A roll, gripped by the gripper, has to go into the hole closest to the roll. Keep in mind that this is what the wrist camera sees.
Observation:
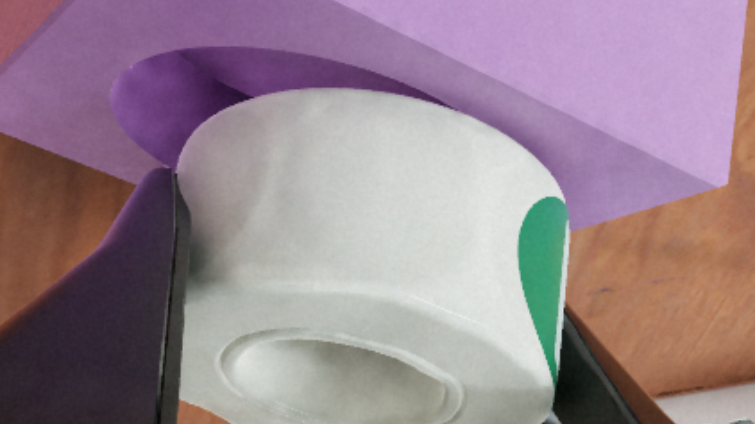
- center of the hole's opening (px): [308, 147]
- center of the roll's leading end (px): [371, 199]
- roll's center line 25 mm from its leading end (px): [343, 365]
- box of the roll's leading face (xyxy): [180, 83, 568, 291]
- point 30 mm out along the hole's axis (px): [260, 357]
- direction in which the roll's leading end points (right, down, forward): [0.16, -0.86, 0.49]
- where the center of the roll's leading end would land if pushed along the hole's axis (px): [377, 170]
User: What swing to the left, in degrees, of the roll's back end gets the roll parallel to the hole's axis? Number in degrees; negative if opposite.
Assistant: +1.4
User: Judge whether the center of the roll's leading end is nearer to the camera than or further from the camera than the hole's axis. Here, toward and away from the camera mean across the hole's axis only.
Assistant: further
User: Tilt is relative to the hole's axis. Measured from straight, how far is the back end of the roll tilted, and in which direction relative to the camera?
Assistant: 9.3°, toward the camera
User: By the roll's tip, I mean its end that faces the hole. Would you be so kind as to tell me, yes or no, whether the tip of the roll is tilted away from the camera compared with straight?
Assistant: Yes
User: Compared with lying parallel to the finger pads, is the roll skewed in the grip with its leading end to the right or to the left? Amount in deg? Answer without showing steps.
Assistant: 0.0°
